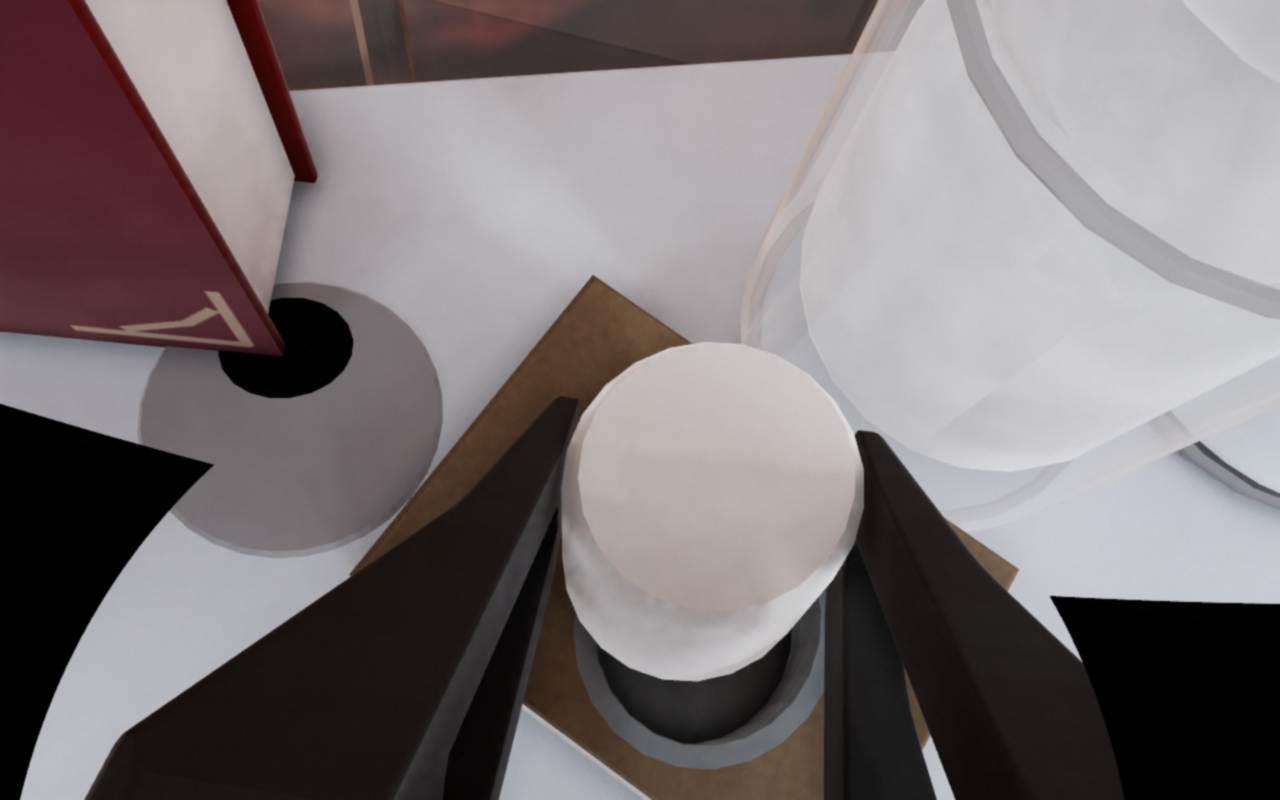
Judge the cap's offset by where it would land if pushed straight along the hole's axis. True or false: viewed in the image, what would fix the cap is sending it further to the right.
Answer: True
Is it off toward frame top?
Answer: Yes
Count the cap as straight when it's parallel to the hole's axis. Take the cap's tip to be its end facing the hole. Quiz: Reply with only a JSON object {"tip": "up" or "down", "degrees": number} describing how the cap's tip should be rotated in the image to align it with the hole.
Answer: {"tip": "up", "degrees": 7.3}
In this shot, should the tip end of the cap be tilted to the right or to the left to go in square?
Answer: It should be tilted to the left.
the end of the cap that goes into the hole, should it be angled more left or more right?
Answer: left
